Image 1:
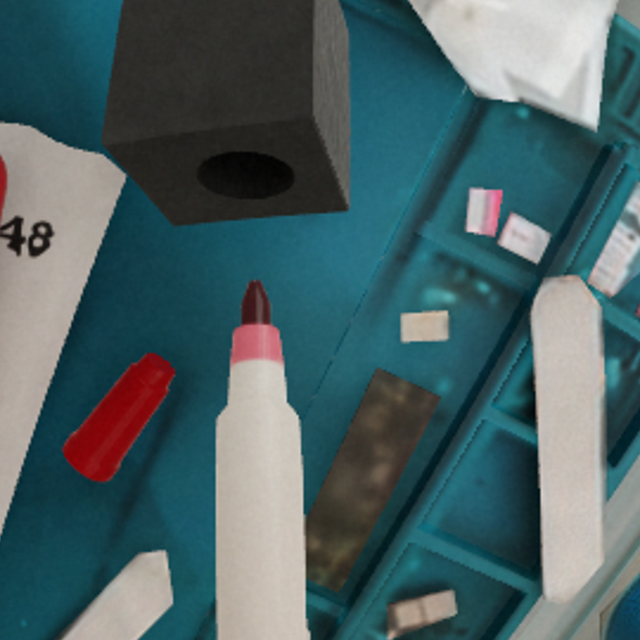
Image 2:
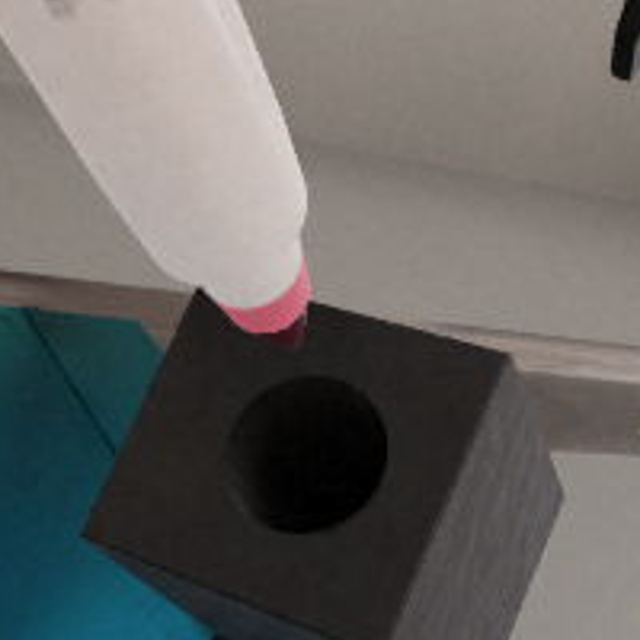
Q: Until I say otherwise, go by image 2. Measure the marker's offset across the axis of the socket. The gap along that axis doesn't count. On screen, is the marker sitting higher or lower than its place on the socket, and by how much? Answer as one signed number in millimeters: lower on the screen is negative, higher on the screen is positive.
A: +2 mm

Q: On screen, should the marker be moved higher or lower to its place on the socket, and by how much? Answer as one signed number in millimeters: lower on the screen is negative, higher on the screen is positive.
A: -2 mm

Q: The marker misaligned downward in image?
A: No

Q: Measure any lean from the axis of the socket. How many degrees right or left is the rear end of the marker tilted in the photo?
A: 4° right.

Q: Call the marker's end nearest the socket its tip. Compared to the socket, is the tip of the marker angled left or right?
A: Left.

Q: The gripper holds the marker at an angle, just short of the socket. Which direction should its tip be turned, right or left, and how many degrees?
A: Right, 4 degrees

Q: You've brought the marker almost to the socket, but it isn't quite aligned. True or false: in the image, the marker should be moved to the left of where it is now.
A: True
